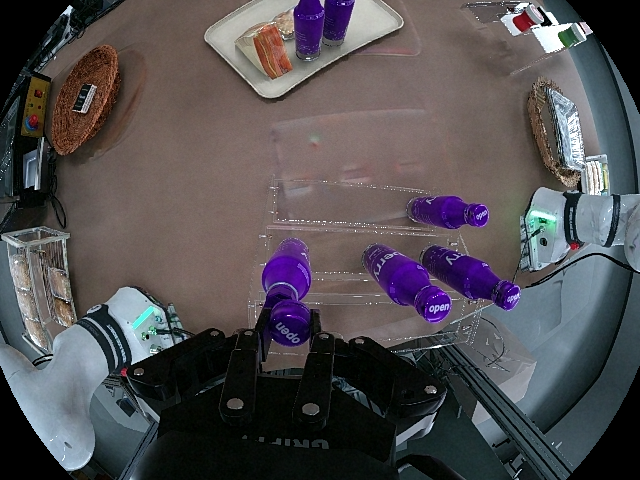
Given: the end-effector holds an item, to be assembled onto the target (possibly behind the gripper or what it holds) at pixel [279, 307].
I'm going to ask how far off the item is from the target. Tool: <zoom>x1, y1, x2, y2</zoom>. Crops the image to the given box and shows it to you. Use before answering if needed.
<zoom>240, 260, 350, 370</zoom>
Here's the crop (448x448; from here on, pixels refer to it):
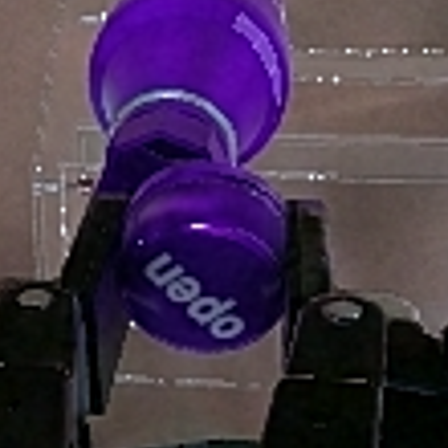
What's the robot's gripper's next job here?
Tilt the item's tail end 8.3° toward the viewer, pivoting on its leading end. Shift the item 9 mm to the left and 2 mm toward the viewer. Then slide it straight on.
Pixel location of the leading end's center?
(208, 231)
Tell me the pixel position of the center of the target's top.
(162, 191)
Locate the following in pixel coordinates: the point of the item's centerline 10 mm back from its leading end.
(204, 266)
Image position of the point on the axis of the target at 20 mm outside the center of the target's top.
(149, 243)
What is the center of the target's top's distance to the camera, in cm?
17.6 cm
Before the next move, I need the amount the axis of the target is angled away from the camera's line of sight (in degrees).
25.9
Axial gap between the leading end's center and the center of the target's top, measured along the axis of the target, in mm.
8 mm
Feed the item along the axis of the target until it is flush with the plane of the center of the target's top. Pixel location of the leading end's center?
(211, 212)
